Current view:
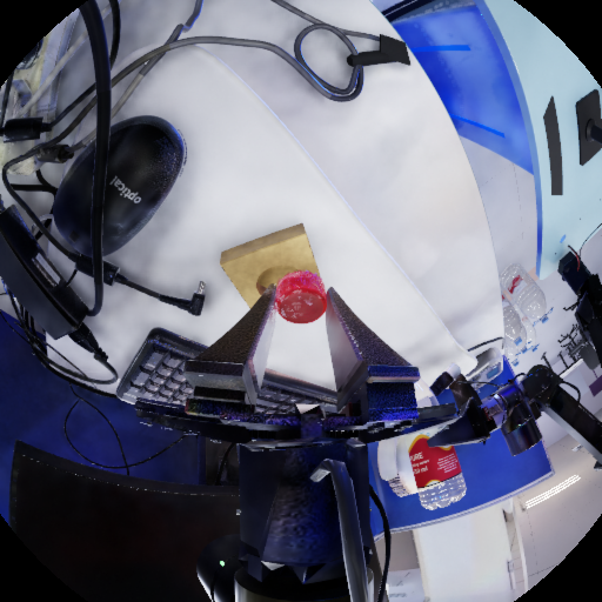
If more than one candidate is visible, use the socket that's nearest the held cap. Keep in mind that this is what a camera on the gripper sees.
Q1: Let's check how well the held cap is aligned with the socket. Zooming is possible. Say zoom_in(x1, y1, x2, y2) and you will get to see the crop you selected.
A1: zoom_in(210, 180, 370, 340)
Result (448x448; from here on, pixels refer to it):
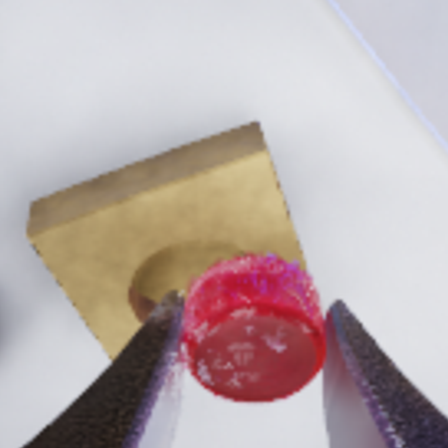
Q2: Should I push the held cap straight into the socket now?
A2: Not yet. Tilt the held cap's tail end 6.5° right and 4.0° away from the camera, pivoting on its leading end. Move the held cap 13.1 mm left and 10.3 mm away from the camera. Then slide it straight in.
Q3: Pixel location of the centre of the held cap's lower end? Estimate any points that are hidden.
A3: (251,302)
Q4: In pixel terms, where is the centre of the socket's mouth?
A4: (195,291)
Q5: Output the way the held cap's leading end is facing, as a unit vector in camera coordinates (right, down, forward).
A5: [-0.02, -0.69, 0.72]
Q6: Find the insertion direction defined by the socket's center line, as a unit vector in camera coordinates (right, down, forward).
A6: [-0.14, -0.73, 0.67]
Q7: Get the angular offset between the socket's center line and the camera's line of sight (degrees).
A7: 43.4°
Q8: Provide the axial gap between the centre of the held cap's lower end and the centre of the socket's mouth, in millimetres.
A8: 17.5 mm
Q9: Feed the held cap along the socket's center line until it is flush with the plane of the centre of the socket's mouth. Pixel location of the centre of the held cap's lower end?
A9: (241,254)
